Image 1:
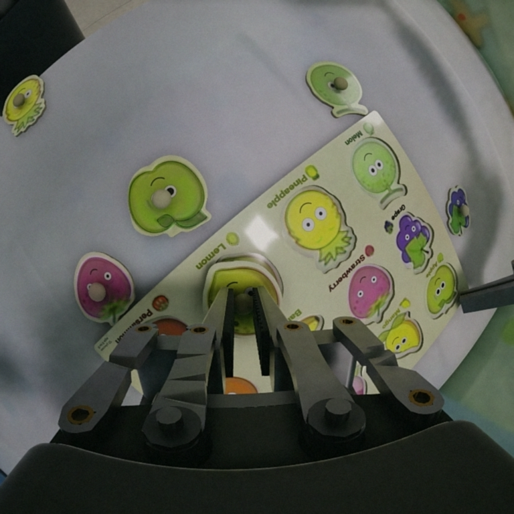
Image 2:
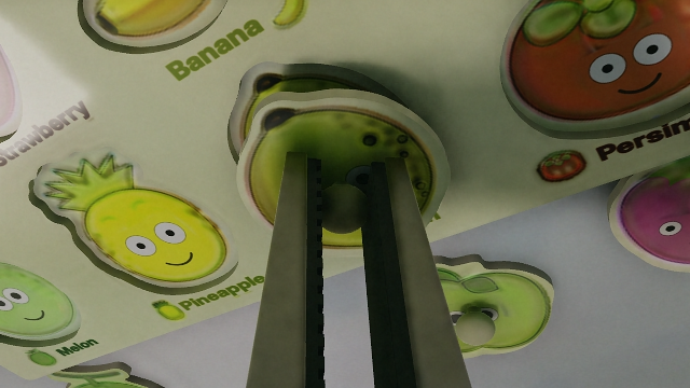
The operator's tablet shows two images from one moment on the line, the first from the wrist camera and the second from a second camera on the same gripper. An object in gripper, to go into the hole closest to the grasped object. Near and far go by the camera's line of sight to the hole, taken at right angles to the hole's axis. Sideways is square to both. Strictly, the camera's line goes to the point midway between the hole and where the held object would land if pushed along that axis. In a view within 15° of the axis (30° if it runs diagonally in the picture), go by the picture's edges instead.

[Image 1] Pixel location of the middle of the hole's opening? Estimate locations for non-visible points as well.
(247, 291)
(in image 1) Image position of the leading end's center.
(242, 300)
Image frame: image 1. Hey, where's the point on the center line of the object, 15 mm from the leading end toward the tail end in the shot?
(243, 307)
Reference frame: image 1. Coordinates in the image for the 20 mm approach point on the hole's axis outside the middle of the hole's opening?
(252, 298)
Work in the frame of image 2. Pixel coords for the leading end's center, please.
(341, 178)
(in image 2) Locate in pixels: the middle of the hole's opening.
(325, 150)
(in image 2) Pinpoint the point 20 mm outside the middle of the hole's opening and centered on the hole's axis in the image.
(316, 205)
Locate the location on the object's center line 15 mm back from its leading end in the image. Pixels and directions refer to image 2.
(343, 223)
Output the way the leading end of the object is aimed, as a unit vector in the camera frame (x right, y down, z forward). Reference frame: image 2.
[-0.03, -0.69, 0.73]
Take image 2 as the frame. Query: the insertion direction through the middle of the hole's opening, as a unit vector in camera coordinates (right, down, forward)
[0.08, -0.69, 0.71]
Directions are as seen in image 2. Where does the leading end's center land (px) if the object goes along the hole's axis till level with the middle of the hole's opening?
(345, 144)
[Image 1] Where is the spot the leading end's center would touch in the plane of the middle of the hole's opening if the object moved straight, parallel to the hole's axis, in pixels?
(240, 295)
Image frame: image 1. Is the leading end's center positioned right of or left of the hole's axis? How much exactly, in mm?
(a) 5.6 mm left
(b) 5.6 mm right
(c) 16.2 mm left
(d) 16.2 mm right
a
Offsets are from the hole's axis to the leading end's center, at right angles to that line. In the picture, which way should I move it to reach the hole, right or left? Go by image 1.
right
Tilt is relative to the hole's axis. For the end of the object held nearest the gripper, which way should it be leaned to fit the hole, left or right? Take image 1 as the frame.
right
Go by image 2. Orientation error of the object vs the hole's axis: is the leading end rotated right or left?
left
